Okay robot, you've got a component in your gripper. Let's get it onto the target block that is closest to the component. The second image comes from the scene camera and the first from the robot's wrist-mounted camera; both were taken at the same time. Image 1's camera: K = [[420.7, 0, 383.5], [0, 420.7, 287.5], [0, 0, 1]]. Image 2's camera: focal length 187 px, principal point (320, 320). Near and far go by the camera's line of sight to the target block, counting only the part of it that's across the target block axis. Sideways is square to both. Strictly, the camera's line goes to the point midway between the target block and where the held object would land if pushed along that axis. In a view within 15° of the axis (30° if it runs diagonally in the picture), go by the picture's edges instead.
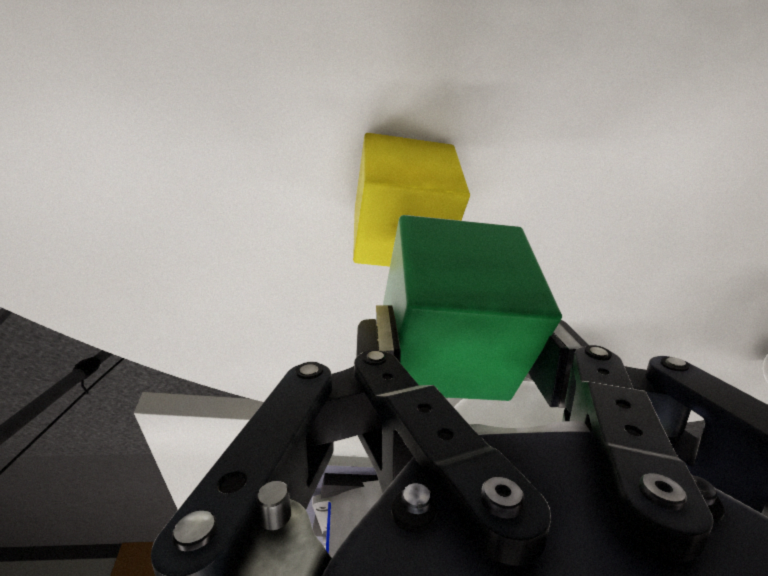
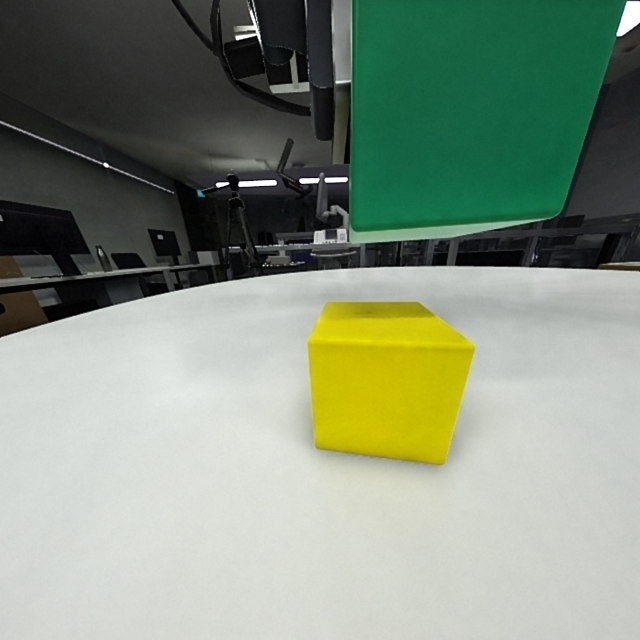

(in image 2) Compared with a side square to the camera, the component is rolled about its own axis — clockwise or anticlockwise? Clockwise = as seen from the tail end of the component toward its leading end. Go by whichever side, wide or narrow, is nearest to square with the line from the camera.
Anticlockwise
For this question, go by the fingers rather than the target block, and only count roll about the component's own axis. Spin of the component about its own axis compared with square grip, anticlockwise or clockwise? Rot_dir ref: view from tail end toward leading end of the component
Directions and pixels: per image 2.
Clockwise
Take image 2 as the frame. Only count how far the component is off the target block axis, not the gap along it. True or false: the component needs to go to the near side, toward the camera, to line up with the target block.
True
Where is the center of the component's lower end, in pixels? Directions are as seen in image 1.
(447, 267)
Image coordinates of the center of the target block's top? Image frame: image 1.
(408, 231)
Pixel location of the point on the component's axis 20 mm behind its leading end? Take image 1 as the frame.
(454, 299)
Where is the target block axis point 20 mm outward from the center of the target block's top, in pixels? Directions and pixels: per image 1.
(411, 258)
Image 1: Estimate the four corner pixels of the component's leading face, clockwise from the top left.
(399, 212), (523, 225), (486, 310), (382, 302)
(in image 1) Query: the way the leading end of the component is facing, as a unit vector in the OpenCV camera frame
[-0.03, -0.69, 0.73]
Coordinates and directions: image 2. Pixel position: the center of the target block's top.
(376, 315)
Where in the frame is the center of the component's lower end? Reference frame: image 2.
(416, 235)
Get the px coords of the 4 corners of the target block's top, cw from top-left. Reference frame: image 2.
(325, 301), (419, 300), (480, 344), (305, 339)
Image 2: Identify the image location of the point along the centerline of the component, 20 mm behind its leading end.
(422, 172)
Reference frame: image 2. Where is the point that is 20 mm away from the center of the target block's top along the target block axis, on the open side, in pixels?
(379, 265)
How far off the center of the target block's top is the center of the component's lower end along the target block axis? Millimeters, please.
30.1 mm
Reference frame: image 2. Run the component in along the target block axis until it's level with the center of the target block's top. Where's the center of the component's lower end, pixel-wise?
(407, 311)
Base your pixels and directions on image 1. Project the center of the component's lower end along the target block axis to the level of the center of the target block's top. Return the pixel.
(438, 225)
